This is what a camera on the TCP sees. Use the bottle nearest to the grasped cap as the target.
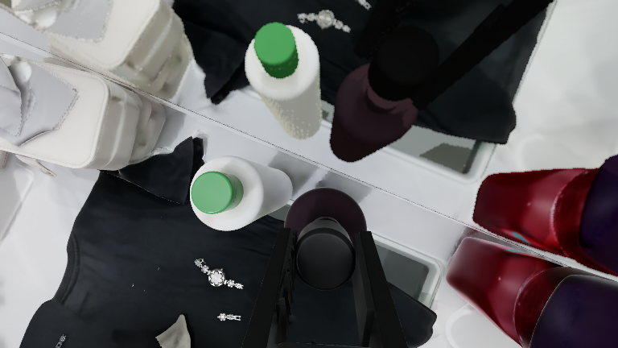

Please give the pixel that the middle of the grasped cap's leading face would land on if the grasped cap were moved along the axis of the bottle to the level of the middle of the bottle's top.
[323, 239]

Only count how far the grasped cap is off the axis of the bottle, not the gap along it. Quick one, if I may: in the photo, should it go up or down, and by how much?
Up, 2 mm

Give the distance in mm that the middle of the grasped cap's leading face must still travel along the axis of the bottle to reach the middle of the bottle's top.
Hard to tell when looking along the axis: about 15 to 33 mm. A look from the side would settle it.

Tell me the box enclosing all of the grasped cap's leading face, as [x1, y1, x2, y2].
[296, 219, 351, 273]

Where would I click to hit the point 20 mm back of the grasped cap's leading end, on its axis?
[324, 258]

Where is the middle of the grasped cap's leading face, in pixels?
[323, 246]

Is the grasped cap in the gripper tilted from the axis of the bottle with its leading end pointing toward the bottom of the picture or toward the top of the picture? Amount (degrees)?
Up, 3.5°

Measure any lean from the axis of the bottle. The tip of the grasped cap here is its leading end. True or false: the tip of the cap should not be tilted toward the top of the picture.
True

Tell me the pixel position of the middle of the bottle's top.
[325, 236]

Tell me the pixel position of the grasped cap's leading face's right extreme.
[351, 246]

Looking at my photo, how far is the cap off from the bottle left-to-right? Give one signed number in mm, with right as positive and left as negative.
-2 mm

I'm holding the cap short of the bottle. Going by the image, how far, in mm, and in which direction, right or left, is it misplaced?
2 mm, left
